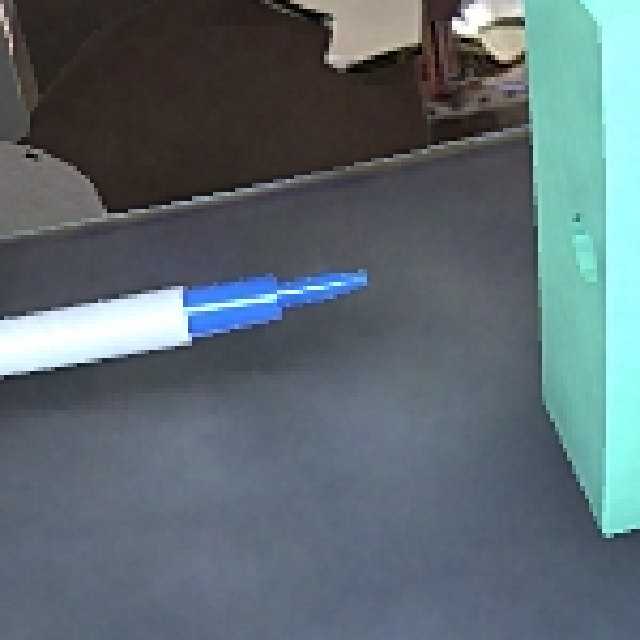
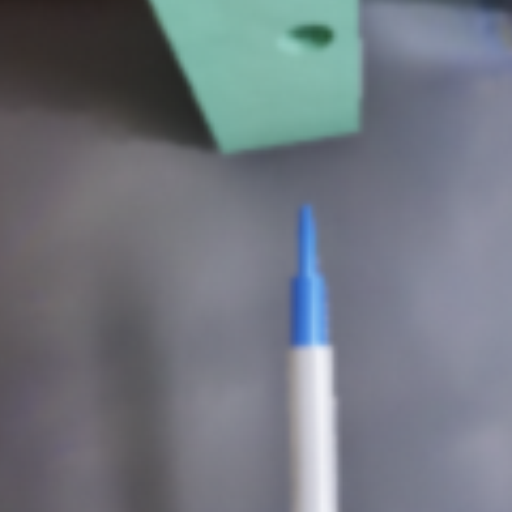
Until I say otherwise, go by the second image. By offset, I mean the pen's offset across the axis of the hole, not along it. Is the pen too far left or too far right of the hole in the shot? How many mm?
Left, 3.0 mm
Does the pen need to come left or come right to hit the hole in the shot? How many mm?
Right, 3.0 mm
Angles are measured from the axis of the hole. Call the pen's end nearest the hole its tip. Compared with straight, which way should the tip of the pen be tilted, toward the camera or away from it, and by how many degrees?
Away from the camera, 4°
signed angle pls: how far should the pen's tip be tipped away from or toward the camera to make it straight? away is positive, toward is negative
+4°
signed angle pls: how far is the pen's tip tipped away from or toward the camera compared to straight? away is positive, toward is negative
-4°
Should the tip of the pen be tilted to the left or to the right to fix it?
The tip should be tilted to the left.
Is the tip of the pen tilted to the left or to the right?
The tip is tilted to the right.
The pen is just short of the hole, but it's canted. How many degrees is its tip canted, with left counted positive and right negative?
-6°
